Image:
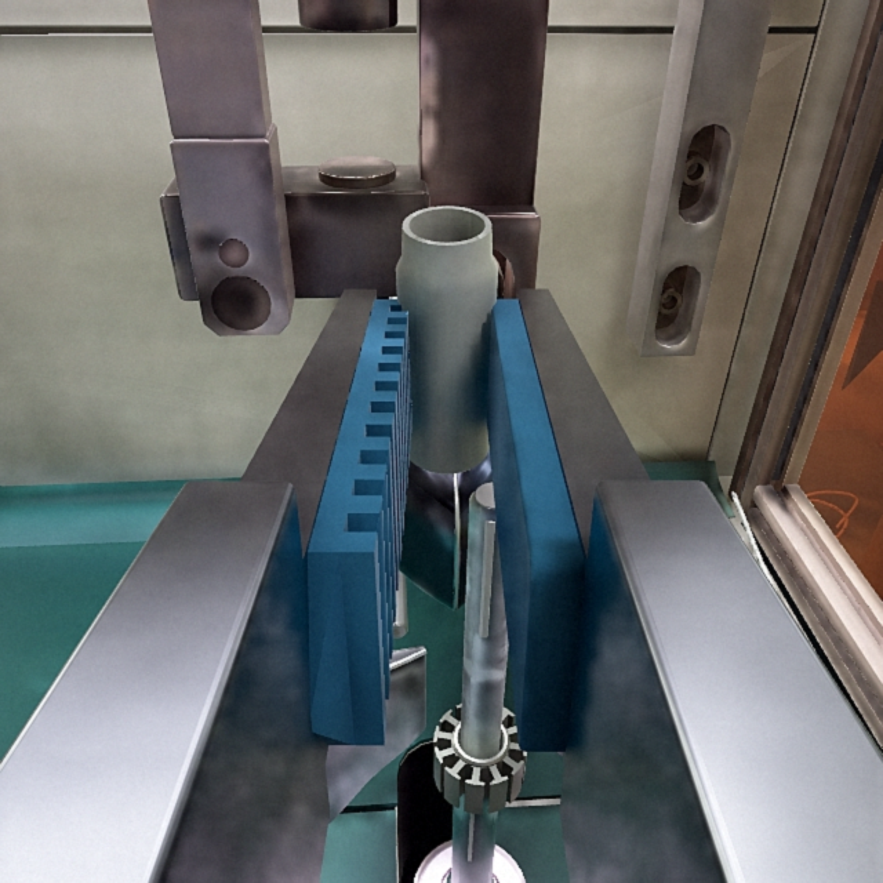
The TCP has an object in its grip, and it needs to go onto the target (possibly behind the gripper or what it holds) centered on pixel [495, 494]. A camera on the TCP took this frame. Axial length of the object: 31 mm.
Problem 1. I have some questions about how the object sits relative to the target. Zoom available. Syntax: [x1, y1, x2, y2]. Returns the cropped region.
[180, 170, 690, 680]
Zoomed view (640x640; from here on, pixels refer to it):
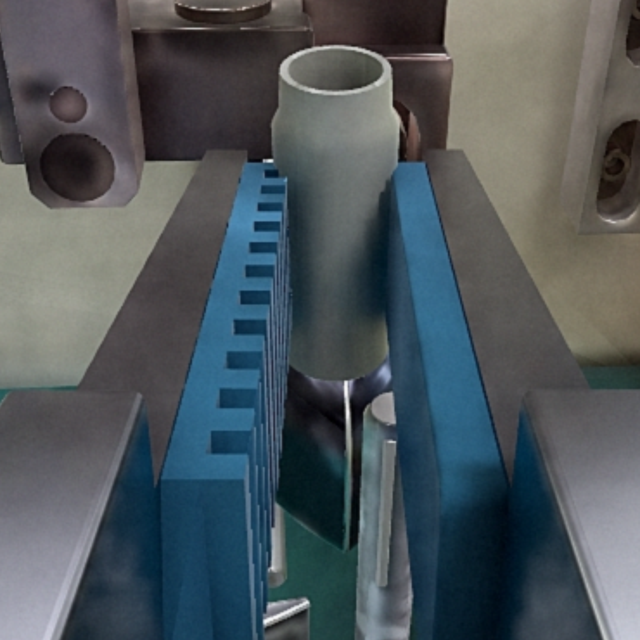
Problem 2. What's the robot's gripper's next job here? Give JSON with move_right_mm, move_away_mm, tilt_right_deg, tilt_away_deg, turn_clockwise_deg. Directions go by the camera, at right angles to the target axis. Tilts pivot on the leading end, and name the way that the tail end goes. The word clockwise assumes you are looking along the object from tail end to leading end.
{"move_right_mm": 6.9, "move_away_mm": 4.9, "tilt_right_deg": 0, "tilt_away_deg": 6, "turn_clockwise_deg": 0}
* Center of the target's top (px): x=396, y=407
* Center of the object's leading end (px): x=335, y=348
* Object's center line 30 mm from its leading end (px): x=335, y=74
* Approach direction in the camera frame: [-0.01, 0.82, 0.58]
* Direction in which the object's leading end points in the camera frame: [0.00, 0.76, 0.65]
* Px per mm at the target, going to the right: 8.8
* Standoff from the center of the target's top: 11.5 mm
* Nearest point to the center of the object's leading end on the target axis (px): x=401, y=324
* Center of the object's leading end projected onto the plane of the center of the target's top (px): x=333, y=433
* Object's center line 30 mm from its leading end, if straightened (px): x=339, y=61
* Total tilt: 6 degrees
